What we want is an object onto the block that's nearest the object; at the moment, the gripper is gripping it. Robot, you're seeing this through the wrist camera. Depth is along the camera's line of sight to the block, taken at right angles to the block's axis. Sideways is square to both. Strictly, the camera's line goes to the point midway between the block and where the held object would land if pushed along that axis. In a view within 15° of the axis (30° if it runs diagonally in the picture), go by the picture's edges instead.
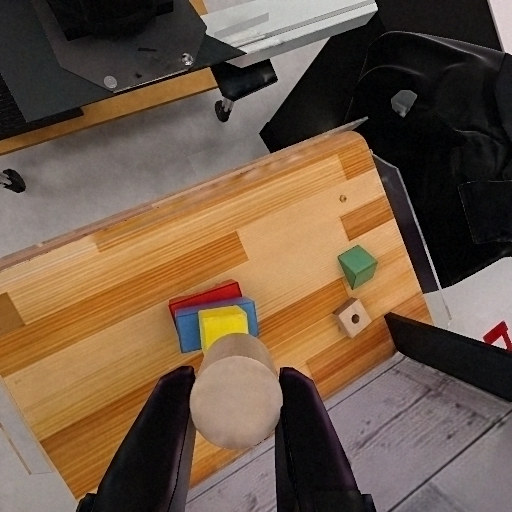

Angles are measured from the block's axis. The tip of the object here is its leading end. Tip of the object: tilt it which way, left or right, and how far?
10° to the left
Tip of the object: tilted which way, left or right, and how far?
10° to the right
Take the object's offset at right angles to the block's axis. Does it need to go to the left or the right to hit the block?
right
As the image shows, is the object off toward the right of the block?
No
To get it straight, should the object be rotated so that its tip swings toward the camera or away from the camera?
Toward the camera
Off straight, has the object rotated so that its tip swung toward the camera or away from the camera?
Away from the camera
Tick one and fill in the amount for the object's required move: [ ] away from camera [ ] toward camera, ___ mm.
Away from camera, 12.5 mm
